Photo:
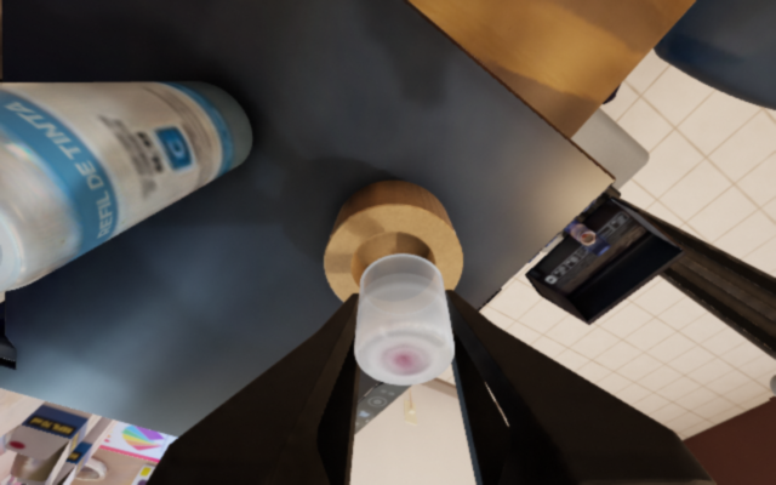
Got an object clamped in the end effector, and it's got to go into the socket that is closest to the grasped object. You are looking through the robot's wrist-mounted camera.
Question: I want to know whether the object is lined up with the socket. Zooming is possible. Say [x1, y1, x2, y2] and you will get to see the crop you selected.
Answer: [300, 190, 500, 390]
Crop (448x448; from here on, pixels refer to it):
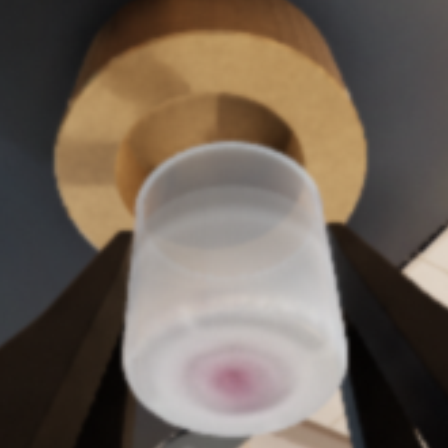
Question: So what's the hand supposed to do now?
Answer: Swing the object's back end 3° toward the viewer, pivoting on its leading end. Shift the object 0.0032 m to the left. Then push it straight in.
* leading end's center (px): (228, 216)
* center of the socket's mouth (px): (210, 176)
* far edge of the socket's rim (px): (214, 248)
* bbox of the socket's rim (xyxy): [115, 92, 304, 248]
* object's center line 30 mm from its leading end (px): (234, 351)
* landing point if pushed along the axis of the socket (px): (225, 177)
